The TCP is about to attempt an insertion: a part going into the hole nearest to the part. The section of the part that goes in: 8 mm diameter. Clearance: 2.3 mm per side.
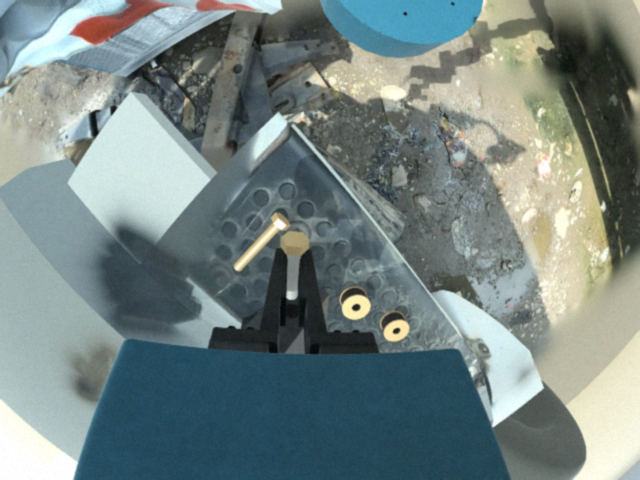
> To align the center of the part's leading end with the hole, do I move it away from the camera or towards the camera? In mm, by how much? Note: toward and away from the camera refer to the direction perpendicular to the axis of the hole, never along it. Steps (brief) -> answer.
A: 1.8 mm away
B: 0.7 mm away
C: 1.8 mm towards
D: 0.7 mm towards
Leading end at (291, 295), hole at (291, 310)
Gap along the axis ≈ 13.5 mm
Pushed straight in, it lands at (291, 308)
Its miss has a component of 2.0 px away from the camera
Scale that way ≈ 1.14 px/mm
Offset = 2.0 / 1.14 = 1.8 mm
Answer: C

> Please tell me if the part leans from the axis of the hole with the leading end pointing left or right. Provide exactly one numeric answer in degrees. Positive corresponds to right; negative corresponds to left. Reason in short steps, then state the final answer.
Leading end at (291, 295)
30 mm back along its center line: (293, 260)
If it were straight, that would be at (292, 261)
The difference has a component of 1.0 px right
At about 1.72 px/mm, that's 1.0 / 1.72 = 0.6 mm
Its back end leans asin(0.6 / 30) = 1° that way, so its leading end points left
Answer: -1
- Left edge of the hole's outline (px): (282, 310)
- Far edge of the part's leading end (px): (291, 291)
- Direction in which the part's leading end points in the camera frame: [-0.10, 0.79, 0.60]
